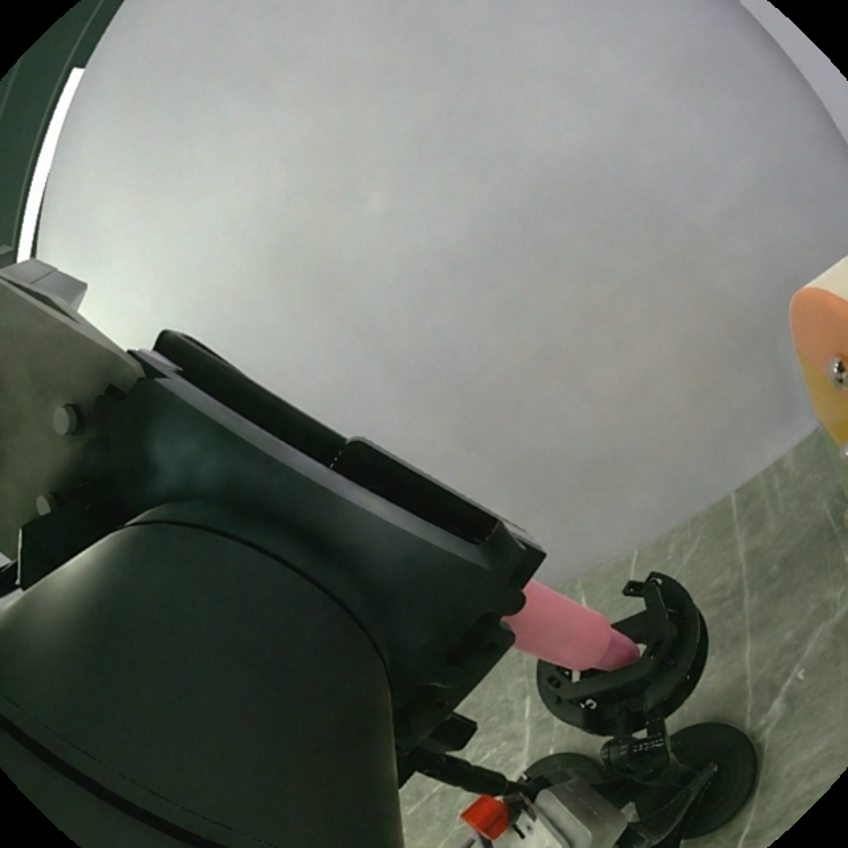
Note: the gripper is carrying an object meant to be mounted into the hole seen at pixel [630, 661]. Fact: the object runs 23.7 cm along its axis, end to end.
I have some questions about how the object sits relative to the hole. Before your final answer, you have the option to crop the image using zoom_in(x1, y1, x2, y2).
zoom_in(530, 580, 720, 770)
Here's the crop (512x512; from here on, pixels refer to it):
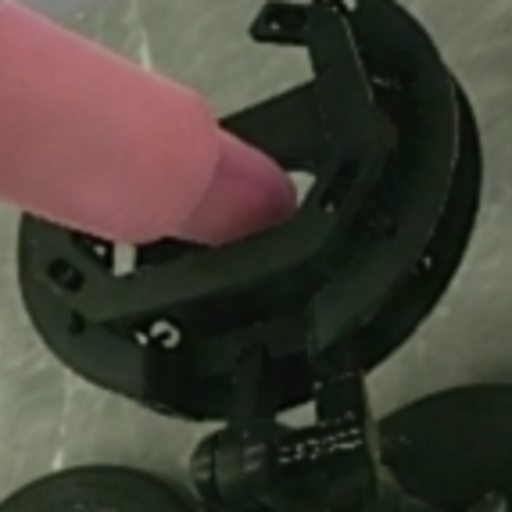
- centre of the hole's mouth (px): x=272, y=219
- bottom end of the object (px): x=269, y=210
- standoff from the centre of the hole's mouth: 27.9 mm
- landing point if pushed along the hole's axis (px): x=313, y=252
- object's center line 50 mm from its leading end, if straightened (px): x=163, y=109
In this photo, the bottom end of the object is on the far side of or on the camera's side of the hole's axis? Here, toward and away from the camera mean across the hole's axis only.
camera's side
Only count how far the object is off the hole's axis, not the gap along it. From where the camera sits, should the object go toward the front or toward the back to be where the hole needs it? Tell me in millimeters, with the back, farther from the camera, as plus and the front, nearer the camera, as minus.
+15.6 mm
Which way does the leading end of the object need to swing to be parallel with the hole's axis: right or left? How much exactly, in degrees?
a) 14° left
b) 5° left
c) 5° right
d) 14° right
a
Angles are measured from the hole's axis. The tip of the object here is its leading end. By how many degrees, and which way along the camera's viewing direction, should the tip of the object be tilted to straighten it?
7° away from the camera
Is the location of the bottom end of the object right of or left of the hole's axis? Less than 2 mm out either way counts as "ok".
ok
